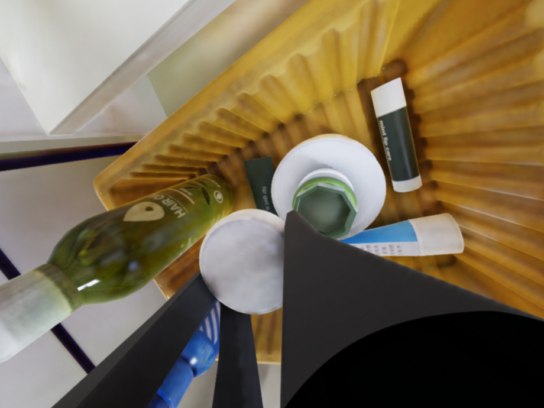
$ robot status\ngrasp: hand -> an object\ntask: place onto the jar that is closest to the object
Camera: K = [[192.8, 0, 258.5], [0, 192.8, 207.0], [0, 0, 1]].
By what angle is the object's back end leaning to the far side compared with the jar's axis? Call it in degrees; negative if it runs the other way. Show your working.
If it were straight, the object would be seen about 42° from end-on
It's seen about 26° from end-on
Its back end leans 42 - 26 = 16° to the near side, so its leading end points to the far side
So: -16
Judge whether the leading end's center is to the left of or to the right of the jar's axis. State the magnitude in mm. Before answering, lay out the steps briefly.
Leading end at [254, 254], jar at [322, 215]
Gap along the axis ≈ 28.6 mm
Pushed straight on, it lands at [276, 219]
Its miss has a component of 41.0 px left
Scale that way ≈ 2.28 px/mm
Offset = 41.0 / 2.28 = 18.0 mm
So: Left, 18.0 mm
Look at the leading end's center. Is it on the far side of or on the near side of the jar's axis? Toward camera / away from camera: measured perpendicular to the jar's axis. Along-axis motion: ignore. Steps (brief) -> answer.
Leading end at [254, 254], jar at [322, 215]
Gap along the axis ≈ 28.6 mm
Pushed straight on, it lands at [276, 219]
Its miss has a component of 20.8 px to the far side
Scale that way ≈ 2.0 px/mm
Offset = 20.8 / 2.0 = 10.4 mm
So: Far side
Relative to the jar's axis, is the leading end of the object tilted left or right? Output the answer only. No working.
Left
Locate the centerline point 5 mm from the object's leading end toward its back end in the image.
[250, 260]
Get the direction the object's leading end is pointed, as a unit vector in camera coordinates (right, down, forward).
[0.22, -0.15, 0.97]
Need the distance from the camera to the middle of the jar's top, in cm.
8.7 cm
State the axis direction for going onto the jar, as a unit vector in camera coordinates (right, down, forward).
[0.34, -0.36, 0.87]
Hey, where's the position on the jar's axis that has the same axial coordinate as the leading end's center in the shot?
[316, 253]
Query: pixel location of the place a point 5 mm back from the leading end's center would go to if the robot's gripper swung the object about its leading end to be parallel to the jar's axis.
[248, 263]
